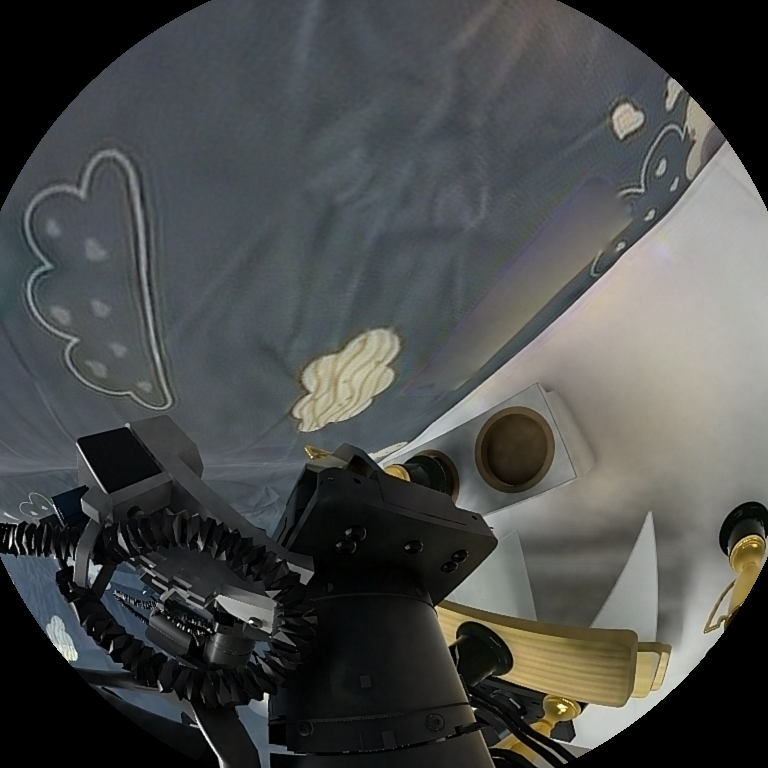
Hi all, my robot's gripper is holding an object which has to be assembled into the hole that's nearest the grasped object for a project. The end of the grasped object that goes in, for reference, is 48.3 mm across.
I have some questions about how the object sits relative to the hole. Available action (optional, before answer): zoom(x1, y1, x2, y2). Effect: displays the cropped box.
zoom(370, 410, 500, 540)
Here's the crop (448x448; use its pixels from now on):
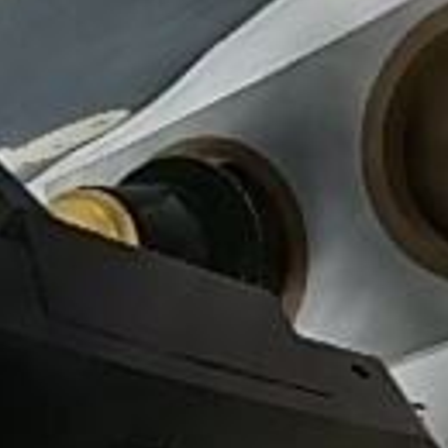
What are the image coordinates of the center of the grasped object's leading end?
(173, 258)
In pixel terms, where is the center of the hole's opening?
(196, 262)
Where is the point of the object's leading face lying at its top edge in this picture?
(177, 154)
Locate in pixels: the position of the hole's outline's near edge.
(288, 265)
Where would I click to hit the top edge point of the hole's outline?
(202, 157)
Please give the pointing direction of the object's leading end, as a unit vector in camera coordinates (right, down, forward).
[0.68, 0.27, 0.68]
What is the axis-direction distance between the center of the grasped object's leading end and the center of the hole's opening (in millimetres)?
14.7 mm
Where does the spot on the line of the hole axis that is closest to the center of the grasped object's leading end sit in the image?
(159, 260)
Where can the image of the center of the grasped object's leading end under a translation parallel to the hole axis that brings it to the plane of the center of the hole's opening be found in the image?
(210, 260)
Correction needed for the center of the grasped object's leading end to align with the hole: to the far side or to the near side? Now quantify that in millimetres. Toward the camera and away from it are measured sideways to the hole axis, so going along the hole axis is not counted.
Far side, 4.1 mm
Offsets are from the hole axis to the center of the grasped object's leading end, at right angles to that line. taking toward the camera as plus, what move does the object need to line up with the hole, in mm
-4.1 mm
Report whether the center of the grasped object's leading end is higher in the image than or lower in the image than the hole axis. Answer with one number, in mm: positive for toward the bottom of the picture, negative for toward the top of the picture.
-0.7
